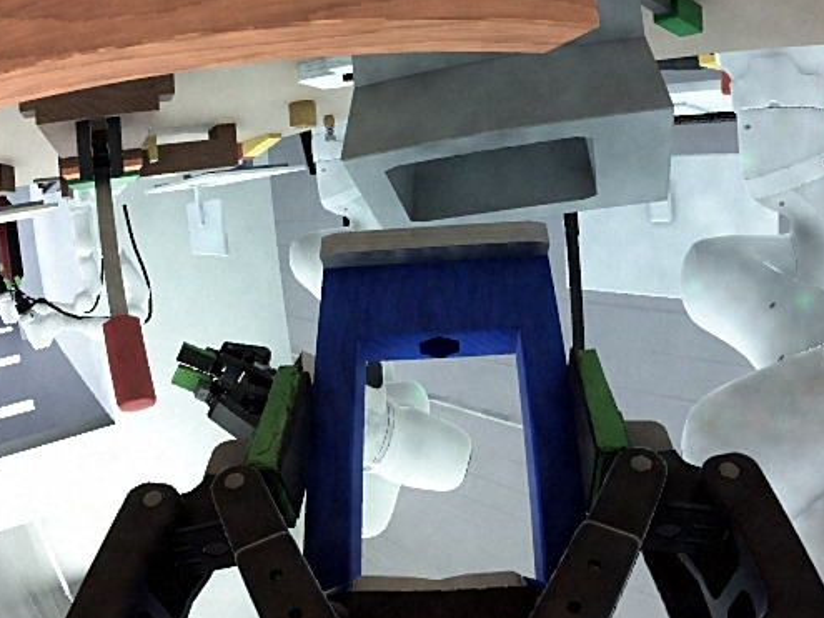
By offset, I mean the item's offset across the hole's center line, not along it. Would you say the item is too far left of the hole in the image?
Yes
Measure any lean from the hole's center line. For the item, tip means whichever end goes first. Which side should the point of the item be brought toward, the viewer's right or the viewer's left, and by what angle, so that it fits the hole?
The viewer's right, 4°
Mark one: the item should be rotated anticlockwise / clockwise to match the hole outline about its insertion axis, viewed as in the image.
anticlockwise
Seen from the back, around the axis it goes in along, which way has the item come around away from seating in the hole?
Clockwise
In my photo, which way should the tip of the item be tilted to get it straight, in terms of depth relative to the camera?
Toward the camera
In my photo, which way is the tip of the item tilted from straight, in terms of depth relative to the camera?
Away from the camera
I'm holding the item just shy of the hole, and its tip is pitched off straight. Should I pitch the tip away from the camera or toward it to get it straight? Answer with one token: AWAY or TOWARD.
TOWARD
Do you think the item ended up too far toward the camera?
No
